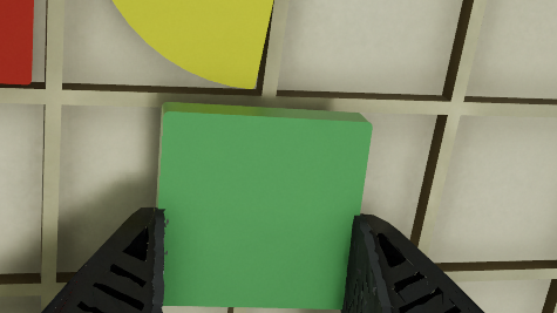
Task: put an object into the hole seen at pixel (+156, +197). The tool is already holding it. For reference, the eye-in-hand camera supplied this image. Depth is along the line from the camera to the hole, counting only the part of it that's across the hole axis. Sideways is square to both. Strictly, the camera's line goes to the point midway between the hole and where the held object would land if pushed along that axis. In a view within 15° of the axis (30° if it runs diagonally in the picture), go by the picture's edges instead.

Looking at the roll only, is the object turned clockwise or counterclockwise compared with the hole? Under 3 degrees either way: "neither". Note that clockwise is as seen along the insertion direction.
neither
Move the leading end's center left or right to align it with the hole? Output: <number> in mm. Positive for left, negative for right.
11.9
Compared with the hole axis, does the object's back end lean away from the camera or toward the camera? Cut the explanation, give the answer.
Toward
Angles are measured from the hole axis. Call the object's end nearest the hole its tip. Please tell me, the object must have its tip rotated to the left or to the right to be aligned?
To the left.
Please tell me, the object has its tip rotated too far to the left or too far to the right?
Too far to the right.
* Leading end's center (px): (255, 203)
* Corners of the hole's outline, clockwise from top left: (60, 103), (260, 109), (238, 278), (55, 283)
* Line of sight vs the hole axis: 27 degrees
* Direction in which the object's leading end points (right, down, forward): [-0.13, -0.37, 0.92]
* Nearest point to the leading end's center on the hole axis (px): (173, 239)
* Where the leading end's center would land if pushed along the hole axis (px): (231, 165)
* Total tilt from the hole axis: 9 degrees
